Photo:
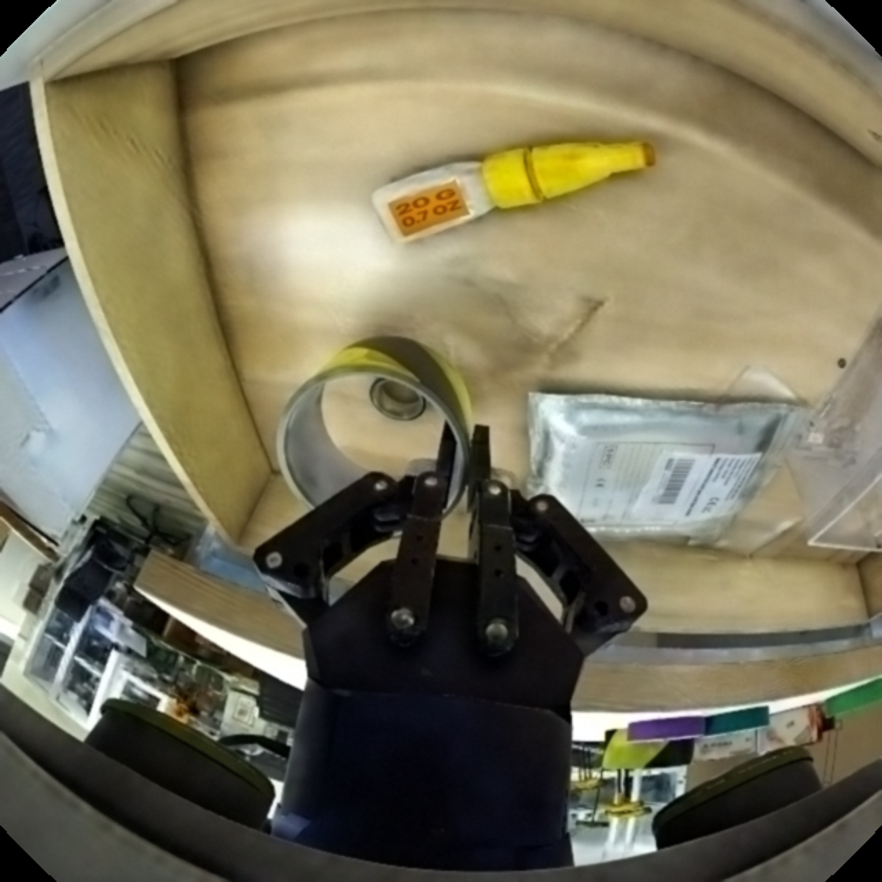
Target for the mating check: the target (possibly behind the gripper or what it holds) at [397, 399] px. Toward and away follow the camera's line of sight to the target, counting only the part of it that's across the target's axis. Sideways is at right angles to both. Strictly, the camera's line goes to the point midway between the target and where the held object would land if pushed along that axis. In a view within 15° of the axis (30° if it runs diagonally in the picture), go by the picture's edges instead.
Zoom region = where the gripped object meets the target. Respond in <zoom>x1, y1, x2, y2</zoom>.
<zoom>210, 290, 480, 560</zoom>
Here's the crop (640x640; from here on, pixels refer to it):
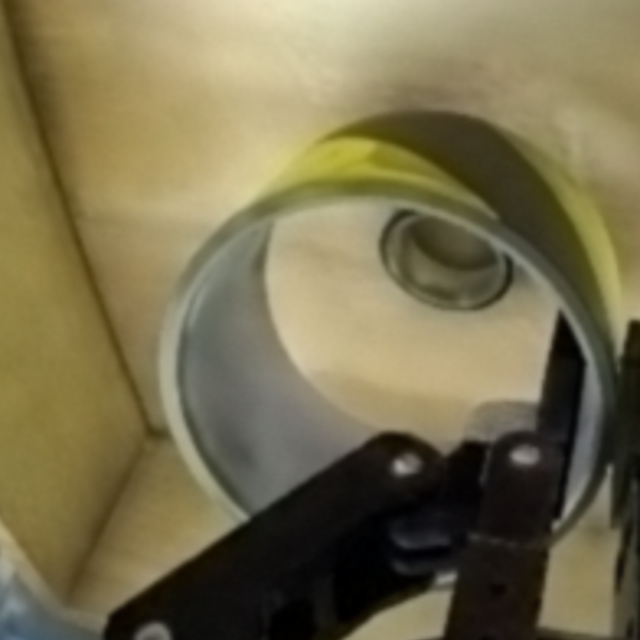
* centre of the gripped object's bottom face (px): (428, 295)
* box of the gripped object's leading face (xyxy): [250, 108, 619, 455]
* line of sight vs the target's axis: 45°
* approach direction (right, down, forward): [0.19, -0.72, 0.66]
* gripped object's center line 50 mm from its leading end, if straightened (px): (360, 471)
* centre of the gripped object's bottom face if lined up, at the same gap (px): (423, 316)
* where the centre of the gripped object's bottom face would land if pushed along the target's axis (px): (450, 240)

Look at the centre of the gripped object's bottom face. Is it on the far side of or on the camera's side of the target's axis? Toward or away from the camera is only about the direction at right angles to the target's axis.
camera's side

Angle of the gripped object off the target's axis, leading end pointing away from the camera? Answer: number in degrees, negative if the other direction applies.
21

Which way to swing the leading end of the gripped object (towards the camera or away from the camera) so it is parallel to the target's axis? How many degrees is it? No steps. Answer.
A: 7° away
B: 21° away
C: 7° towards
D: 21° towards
D
